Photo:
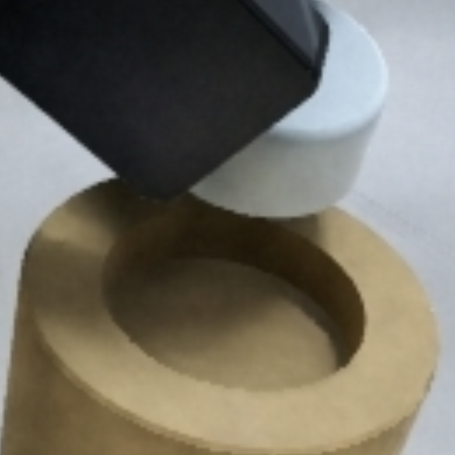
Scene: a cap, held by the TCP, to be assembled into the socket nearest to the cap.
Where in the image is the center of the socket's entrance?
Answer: [234, 295]
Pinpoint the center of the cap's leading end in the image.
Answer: [255, 138]
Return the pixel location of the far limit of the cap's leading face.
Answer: [273, 70]
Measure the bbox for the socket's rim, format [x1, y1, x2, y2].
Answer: [100, 210, 365, 391]
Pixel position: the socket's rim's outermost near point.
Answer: [212, 384]
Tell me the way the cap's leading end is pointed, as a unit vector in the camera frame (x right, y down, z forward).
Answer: [-0.16, 0.53, 0.83]
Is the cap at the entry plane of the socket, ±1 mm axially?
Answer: No
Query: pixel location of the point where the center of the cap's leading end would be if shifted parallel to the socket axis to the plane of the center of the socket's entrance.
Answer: [237, 206]
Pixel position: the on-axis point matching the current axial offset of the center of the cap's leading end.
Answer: [252, 227]
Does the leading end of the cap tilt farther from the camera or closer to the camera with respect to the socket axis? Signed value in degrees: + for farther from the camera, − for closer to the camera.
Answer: 7
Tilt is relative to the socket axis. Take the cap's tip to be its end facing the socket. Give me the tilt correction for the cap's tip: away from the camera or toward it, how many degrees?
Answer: Toward the camera, 7°
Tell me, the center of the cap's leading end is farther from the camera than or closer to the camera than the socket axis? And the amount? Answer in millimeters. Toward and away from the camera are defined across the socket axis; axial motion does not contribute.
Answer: 14.1 mm farther
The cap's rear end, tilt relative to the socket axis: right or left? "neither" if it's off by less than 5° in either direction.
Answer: neither
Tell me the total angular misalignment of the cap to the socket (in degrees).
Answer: 7
